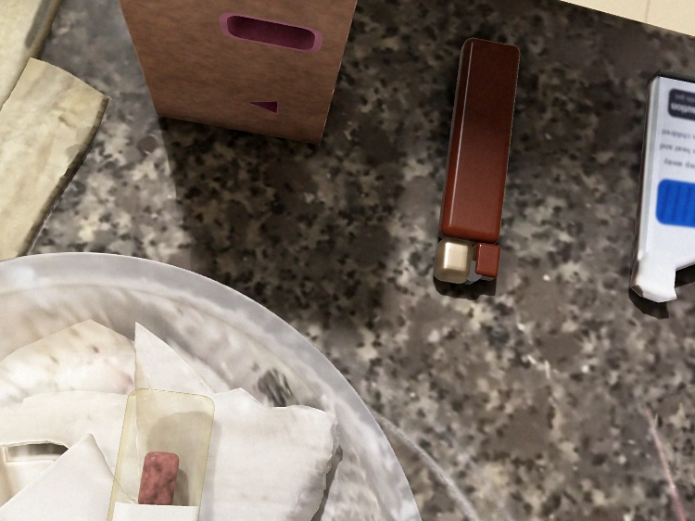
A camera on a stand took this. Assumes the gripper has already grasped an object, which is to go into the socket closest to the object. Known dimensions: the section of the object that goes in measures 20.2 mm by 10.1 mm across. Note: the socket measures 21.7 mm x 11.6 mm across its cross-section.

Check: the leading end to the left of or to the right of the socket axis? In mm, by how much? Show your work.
Leading end at (173, 391), socket at (271, 33)
Gap along the axis ≈ 88.6 mm
Pushed straight in, it lands at (238, 49)
Its miss has a component of 28.9 px to the left
Scale that way ≈ 4.01 px/mm
Offset = 28.9 / 4.01 = 7.2 mm
Final answer: 7.2 mm left
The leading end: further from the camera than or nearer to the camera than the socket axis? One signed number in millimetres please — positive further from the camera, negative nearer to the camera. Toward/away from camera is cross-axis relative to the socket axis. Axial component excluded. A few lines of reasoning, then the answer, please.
Leading end at (173, 391), socket at (271, 33)
Gap along the axis ≈ 88.6 mm
Pushed straight in, it lands at (238, 49)
Its miss has a component of 23.0 px further from the camera
Scale that way ≈ 1.73 px/mm
Offset = 23.0 / 1.73 = 13.3 mm
Final answer: 13.3
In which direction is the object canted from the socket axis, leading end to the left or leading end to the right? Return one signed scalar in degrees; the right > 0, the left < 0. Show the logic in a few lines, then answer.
Leading end at (173, 391)
20 mm back along its center line: (159, 478)
If it were straight, that would be at (157, 478)
The difference has a component of 2.4 px to the right
At about 4.37 px/mm, that's 2.4 / 4.37 = 0.5 mm
Its tail end leans asin(0.5 / 20) = 1° that way, so its leading end points to the left
Final answer: -1
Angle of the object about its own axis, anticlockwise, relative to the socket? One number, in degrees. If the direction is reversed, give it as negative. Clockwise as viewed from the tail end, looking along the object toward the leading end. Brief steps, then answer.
Across its leading end, its midline runs from (134, 387) to (211, 396)
Matched to the socket, that would run from (132, 386) to (214, 396)
So it's rolled about 26° clockwise
Final answer: -26
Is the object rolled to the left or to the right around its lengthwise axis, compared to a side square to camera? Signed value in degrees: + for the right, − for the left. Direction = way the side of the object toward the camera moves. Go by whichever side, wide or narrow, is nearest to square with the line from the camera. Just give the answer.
20
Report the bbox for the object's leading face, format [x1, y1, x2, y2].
[131, 386, 214, 396]
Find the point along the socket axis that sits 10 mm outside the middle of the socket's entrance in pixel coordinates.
(264, 70)
